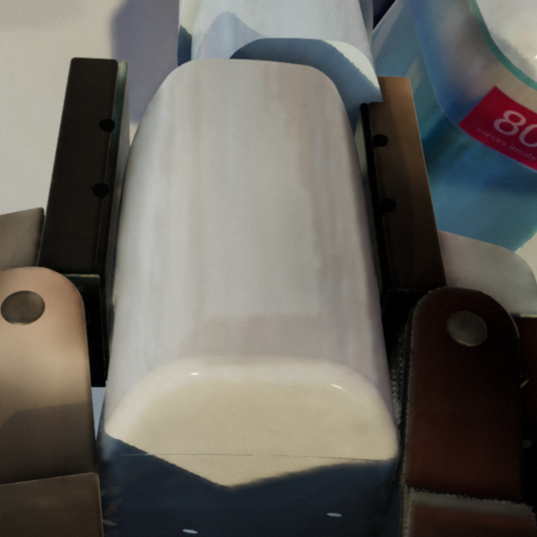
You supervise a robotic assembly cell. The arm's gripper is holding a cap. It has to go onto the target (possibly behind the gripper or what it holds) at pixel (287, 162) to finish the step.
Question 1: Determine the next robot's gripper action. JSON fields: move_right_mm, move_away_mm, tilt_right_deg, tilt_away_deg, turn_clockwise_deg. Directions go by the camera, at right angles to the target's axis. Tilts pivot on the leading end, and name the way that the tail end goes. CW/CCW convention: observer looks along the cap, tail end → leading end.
{"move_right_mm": 6.7, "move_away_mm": 0.6, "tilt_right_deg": 2, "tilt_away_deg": 0, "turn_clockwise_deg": 0}
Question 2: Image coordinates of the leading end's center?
(240, 202)
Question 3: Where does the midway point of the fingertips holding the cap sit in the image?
(239, 121)
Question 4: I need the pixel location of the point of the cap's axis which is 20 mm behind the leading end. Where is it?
(241, 321)
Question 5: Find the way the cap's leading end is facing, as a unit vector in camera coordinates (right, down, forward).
[-0.05, -0.67, 0.74]
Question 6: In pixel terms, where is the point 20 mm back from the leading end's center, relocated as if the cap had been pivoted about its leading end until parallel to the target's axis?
(246, 321)
